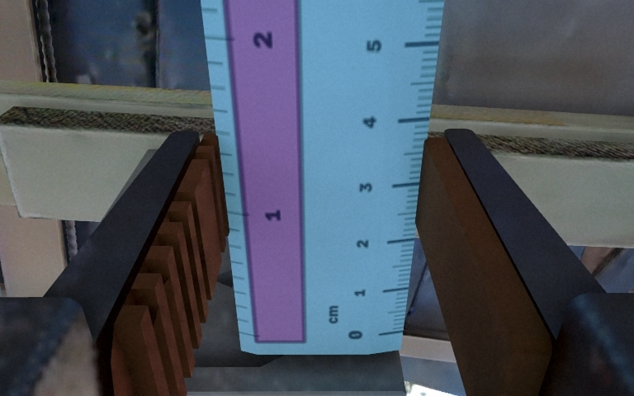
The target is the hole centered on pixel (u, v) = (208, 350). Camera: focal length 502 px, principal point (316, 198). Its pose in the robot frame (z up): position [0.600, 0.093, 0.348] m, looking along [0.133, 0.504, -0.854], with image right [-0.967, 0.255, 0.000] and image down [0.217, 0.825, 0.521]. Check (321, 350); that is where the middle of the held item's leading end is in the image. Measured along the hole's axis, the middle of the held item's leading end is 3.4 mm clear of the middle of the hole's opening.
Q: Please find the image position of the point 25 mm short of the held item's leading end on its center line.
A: (321, 239)
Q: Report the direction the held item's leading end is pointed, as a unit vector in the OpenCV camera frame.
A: [0.00, 0.85, 0.52]
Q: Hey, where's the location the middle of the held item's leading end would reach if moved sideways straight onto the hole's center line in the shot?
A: (206, 338)
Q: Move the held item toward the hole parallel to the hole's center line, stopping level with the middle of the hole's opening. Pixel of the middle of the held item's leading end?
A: (321, 363)
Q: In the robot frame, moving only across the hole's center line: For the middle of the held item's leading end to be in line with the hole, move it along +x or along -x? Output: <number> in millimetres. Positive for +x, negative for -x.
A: 20.7
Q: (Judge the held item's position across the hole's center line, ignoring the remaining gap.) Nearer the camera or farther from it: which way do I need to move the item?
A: Farther from it.
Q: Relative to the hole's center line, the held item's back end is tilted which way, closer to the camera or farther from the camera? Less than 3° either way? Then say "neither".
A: neither
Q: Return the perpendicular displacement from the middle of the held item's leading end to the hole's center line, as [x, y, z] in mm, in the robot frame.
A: [20.7, -5.4, -3.1]
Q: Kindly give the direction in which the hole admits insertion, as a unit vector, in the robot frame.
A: [0.25, 0.97, 0.00]
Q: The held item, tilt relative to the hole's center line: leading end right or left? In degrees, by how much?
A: 0°
